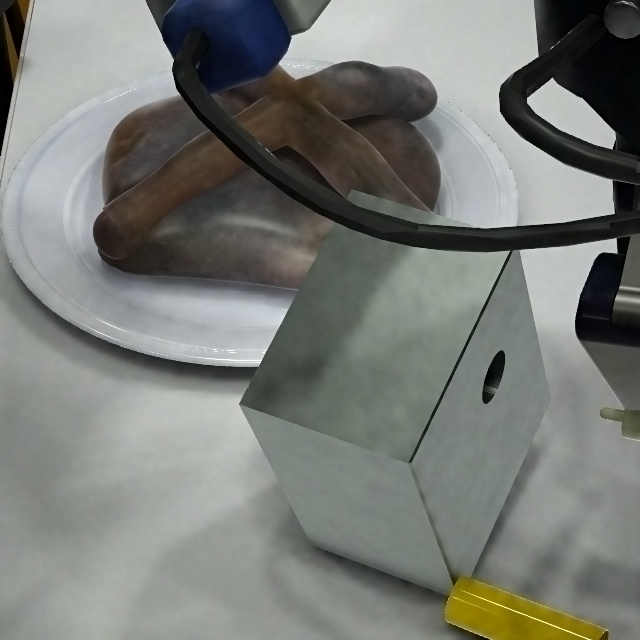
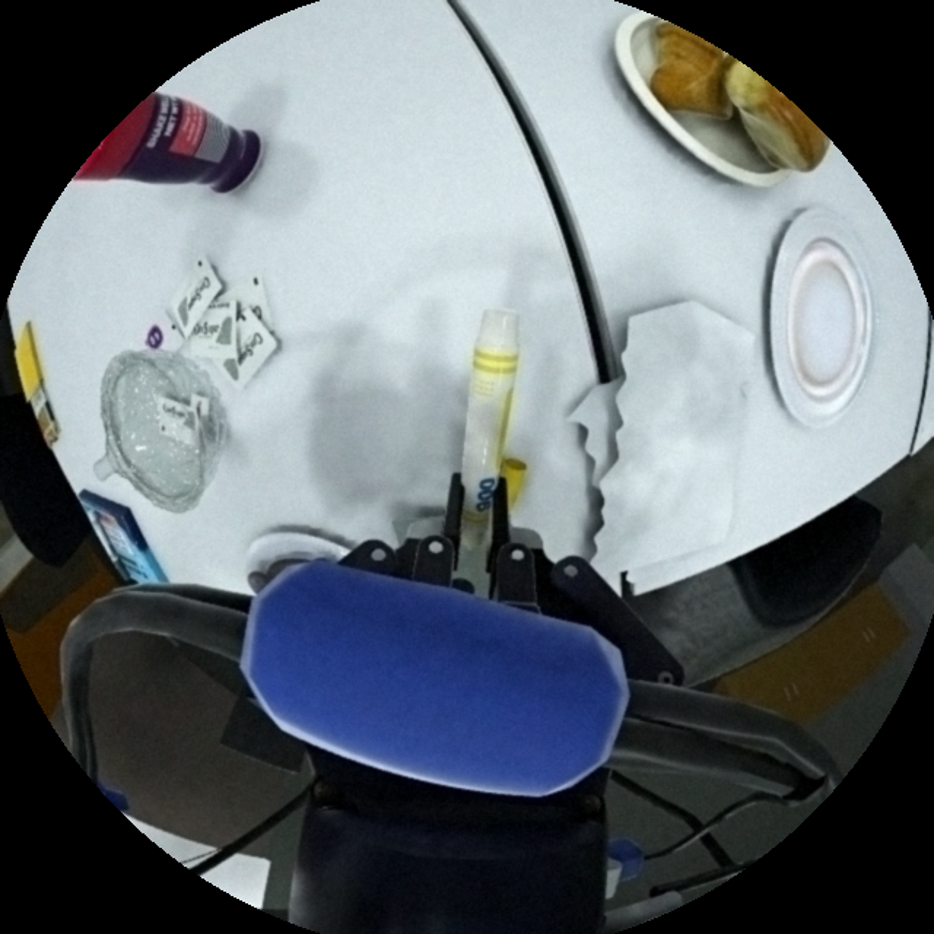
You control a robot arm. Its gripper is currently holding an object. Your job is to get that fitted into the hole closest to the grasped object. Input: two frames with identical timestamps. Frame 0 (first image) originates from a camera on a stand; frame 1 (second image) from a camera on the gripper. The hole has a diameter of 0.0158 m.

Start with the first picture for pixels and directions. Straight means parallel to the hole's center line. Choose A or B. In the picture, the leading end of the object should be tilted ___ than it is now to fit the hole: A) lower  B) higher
B
